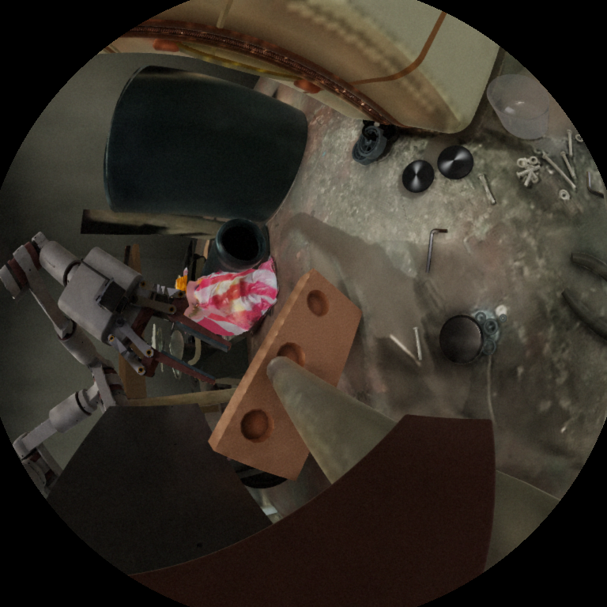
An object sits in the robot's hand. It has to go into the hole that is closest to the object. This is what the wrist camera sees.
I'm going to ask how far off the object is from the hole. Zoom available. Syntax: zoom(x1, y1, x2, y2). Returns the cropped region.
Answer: zoom(210, 300, 360, 450)
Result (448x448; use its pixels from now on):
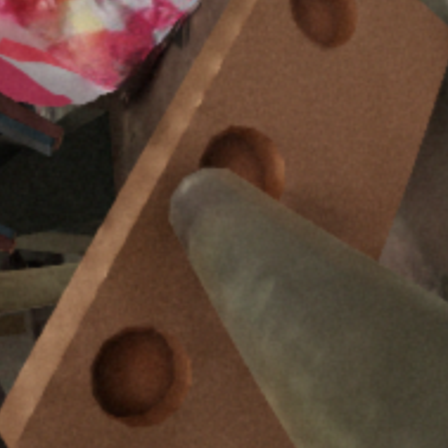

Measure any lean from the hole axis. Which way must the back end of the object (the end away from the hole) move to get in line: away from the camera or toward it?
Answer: Away from the camera

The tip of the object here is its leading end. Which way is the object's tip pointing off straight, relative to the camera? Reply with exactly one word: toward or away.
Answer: away

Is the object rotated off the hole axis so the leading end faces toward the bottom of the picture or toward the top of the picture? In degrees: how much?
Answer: 13° up

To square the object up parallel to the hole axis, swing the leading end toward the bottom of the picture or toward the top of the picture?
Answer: down

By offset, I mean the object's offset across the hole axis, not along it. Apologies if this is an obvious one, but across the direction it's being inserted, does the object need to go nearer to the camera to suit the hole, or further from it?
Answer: further

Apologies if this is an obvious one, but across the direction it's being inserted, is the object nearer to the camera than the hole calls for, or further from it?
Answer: nearer

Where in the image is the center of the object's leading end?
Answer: (212, 209)

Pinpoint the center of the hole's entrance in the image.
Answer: (243, 174)

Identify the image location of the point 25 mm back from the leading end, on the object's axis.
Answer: (227, 229)

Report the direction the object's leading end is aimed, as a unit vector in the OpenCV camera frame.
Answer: [-0.27, 0.06, 0.96]

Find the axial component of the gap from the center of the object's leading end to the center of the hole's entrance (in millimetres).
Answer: 8.4

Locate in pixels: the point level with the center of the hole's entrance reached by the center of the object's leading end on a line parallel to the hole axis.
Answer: (200, 209)

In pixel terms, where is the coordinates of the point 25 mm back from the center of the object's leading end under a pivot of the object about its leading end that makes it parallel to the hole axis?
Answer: (252, 205)
